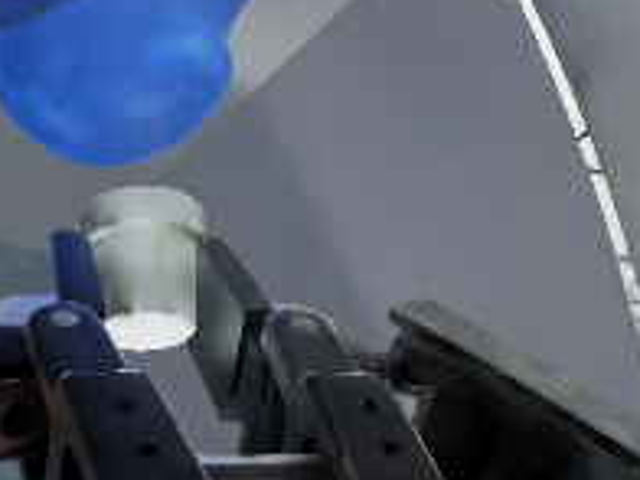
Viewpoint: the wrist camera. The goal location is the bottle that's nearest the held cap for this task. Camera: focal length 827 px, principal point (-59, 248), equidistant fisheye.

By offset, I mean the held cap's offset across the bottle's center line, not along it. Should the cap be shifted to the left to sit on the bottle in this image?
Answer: Yes
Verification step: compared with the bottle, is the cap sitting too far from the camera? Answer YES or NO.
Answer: YES
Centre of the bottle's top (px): (127, 146)
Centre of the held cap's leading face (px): (140, 217)
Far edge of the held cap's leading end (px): (142, 246)
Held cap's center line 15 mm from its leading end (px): (143, 285)
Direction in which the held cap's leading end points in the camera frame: [0.07, -0.89, 0.45]
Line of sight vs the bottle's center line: 55°
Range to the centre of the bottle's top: 17.2 cm
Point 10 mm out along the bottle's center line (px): (130, 187)
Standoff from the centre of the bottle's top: 14.8 mm
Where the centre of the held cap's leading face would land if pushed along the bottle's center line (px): (135, 156)
